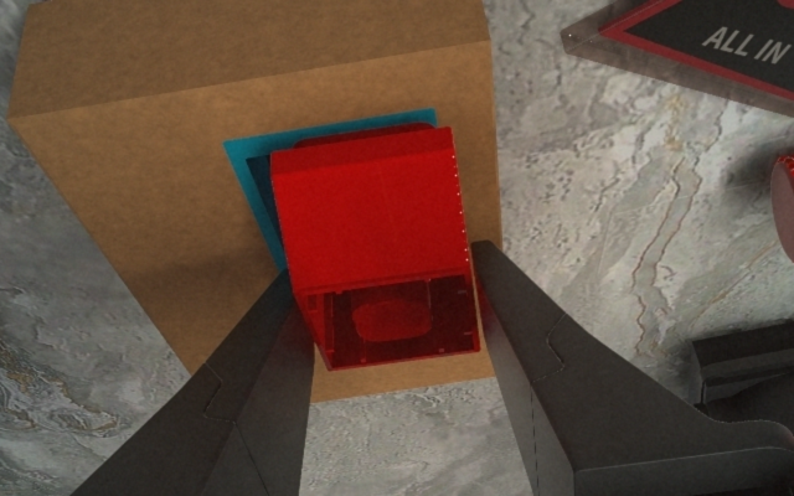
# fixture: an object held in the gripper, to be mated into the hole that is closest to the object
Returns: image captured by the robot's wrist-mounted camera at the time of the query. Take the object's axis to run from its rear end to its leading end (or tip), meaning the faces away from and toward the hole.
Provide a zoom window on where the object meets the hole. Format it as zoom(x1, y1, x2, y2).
zoom(200, 0, 650, 450)
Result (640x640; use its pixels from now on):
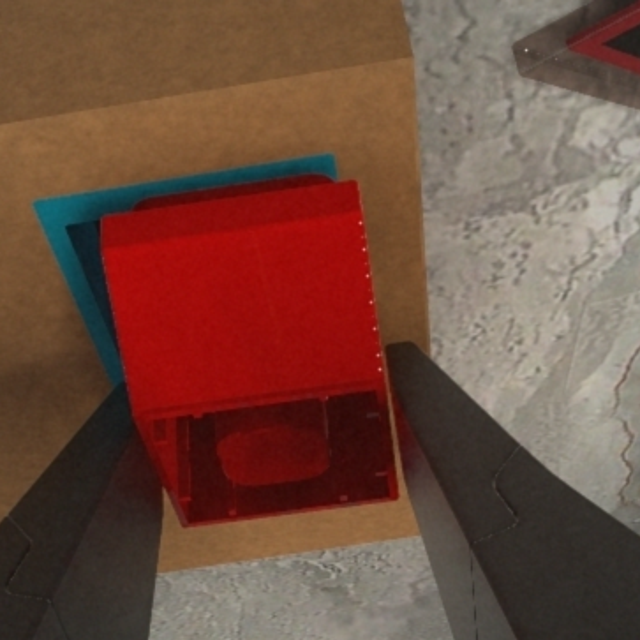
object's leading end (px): [262, 316]
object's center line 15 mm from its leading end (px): [270, 404]
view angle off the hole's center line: 55°
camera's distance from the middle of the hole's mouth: 19.4 cm
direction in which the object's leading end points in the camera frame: [-0.08, -0.83, 0.56]
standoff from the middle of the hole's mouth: 1.2 mm
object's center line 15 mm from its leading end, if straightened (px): [272, 404]
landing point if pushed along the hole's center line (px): [262, 309]
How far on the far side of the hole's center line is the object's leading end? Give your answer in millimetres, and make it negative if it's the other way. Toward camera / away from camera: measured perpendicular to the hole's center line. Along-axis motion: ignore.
-8.4
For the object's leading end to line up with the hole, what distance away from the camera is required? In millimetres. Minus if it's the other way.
8.4
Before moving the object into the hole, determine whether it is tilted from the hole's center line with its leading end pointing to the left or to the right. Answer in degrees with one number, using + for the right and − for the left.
1
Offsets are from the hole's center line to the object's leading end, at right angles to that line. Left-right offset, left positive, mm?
-5.2 mm
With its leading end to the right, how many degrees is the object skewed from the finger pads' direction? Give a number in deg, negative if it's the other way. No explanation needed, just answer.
0
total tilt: 1°
